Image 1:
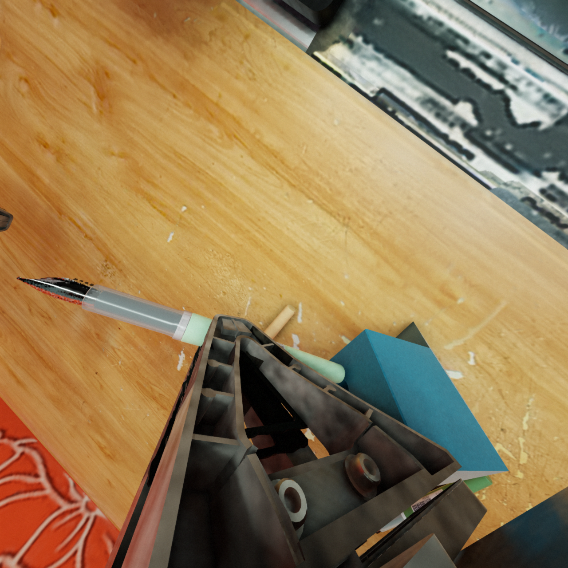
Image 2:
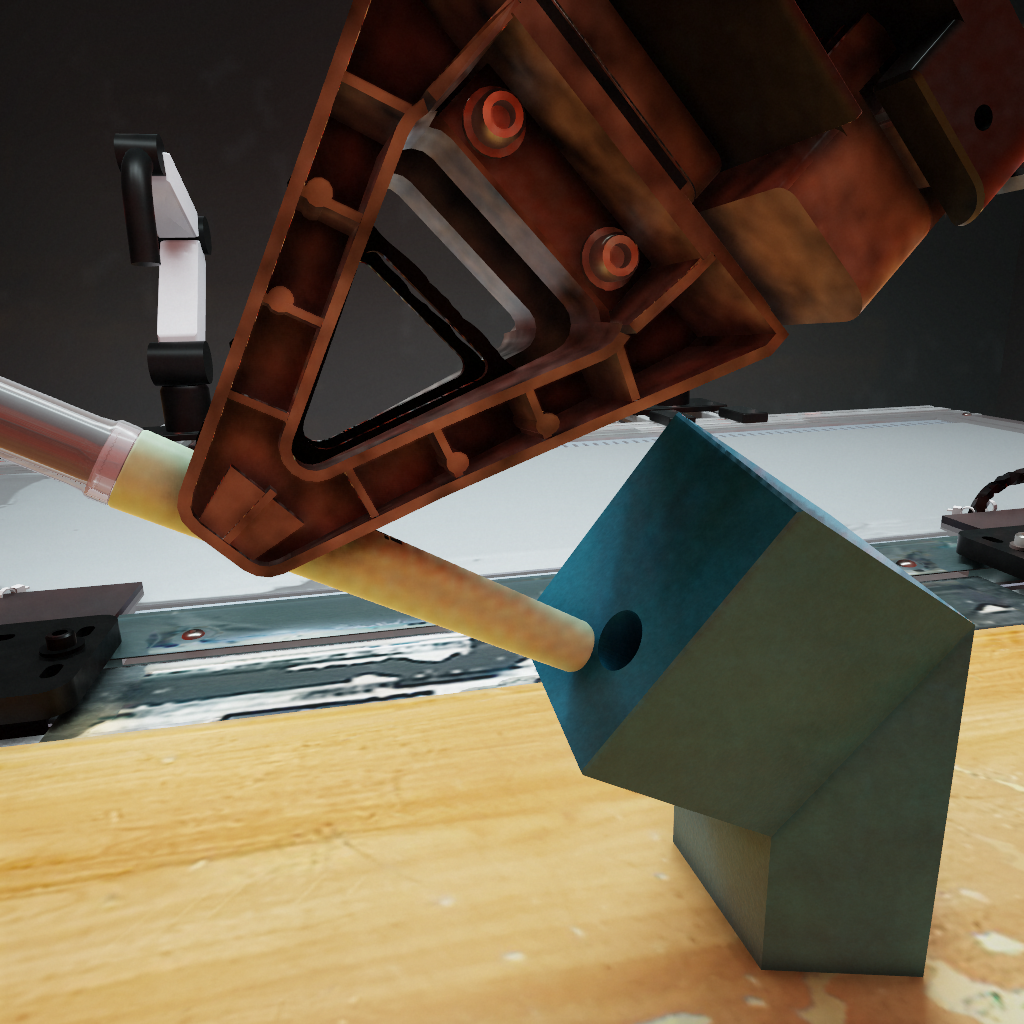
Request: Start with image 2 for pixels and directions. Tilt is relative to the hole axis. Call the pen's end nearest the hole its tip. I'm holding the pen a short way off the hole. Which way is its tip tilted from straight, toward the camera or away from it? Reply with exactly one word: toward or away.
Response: toward
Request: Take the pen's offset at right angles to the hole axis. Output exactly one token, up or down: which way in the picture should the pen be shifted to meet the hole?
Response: up
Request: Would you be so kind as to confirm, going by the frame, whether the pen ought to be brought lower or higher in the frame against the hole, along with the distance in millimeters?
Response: Higher, 4.1 mm
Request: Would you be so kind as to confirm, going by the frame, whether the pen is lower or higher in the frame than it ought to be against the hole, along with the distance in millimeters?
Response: Lower, 4.1 mm
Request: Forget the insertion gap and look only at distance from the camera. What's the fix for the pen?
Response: Move it toward the camera.
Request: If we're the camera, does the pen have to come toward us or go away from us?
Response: toward us
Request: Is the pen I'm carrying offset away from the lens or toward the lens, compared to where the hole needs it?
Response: It's offset away from the lens.
